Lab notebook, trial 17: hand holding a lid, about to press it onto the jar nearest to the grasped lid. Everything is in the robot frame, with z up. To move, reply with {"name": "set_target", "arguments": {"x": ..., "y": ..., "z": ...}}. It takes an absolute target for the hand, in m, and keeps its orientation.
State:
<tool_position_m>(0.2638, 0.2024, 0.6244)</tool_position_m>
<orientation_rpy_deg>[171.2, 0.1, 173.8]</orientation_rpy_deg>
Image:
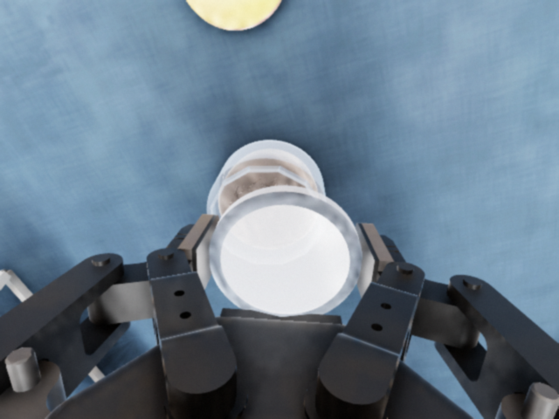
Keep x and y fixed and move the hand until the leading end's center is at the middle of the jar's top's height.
{"name": "set_target", "arguments": {"x": 0.2638, "y": 0.2024, "z": 0.5980}}
